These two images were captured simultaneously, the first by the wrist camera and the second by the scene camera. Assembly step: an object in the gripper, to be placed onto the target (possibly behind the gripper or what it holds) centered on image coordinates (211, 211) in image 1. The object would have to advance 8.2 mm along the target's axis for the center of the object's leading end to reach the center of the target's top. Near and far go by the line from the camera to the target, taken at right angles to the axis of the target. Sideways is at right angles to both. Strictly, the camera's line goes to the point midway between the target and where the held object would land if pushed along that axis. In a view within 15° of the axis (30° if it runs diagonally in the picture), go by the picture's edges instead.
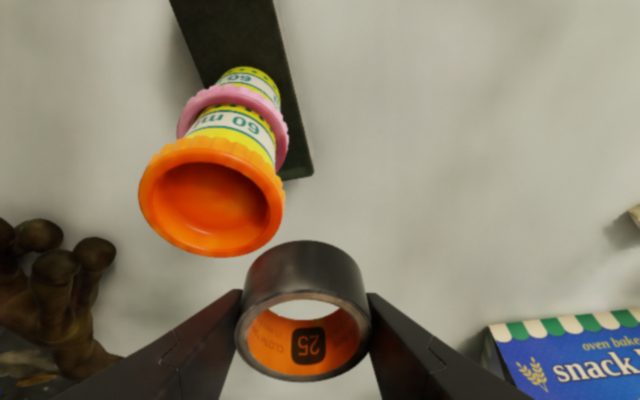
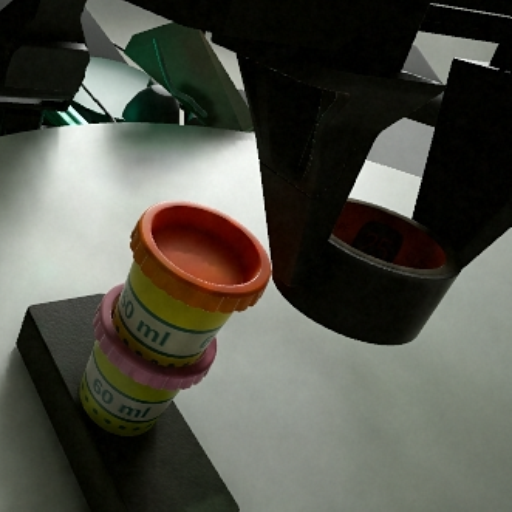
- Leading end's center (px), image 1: [304, 286]
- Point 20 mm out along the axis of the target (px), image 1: [197, 253]
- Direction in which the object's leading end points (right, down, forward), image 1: [-0.02, -0.49, 0.87]
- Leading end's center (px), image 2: [342, 296]
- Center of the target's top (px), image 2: [205, 243]
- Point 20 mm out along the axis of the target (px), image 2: [228, 200]
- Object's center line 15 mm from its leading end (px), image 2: [362, 259]
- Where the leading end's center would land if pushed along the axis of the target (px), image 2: [328, 312]
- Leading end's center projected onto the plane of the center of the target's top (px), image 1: [304, 270]
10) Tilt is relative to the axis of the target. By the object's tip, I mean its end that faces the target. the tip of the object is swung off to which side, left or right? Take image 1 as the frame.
right
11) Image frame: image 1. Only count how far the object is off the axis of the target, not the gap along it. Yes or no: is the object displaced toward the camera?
No
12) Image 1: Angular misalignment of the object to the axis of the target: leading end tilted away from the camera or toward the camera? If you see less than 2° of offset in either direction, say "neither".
Away
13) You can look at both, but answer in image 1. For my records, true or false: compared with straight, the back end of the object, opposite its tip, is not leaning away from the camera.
True
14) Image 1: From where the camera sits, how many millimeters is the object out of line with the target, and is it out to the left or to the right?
37.7 mm, to the right
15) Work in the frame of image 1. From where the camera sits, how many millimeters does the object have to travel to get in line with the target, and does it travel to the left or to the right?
37.7 mm, to the left
